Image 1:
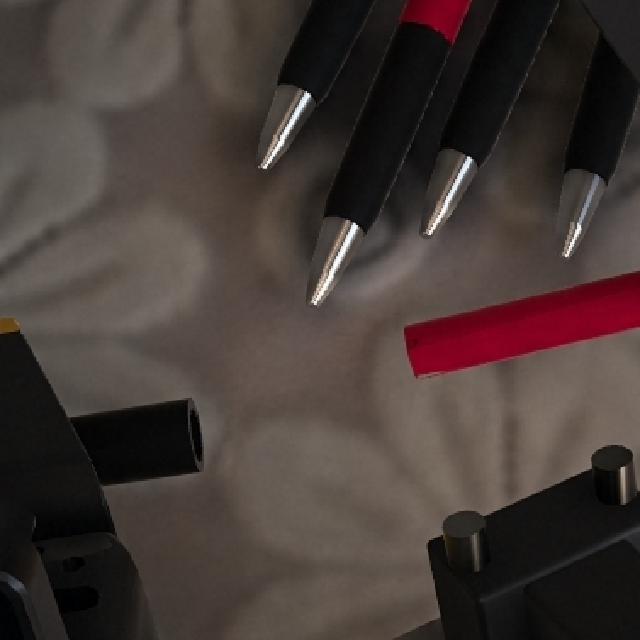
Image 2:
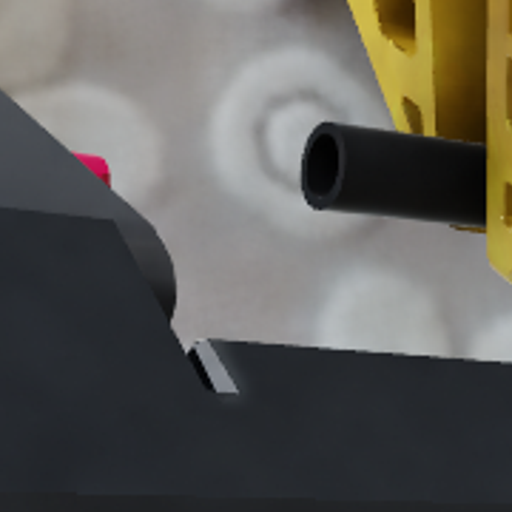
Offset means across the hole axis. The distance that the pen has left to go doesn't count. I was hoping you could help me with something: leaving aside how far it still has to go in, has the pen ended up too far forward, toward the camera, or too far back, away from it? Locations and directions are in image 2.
forward
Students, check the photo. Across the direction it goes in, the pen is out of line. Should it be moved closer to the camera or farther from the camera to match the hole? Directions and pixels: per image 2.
Farther
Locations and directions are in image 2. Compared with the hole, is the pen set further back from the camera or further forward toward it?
Further forward
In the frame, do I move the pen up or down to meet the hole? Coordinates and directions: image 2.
up
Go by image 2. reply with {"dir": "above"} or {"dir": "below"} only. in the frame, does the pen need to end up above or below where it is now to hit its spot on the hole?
{"dir": "above"}
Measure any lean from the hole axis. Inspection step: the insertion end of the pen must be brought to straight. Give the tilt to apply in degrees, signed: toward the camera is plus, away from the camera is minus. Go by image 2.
7.7°
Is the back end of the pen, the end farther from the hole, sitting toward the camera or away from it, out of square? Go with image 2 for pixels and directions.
Toward the camera
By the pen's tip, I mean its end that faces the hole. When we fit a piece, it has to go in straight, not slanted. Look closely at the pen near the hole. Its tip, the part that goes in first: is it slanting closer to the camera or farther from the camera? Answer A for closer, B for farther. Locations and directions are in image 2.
B
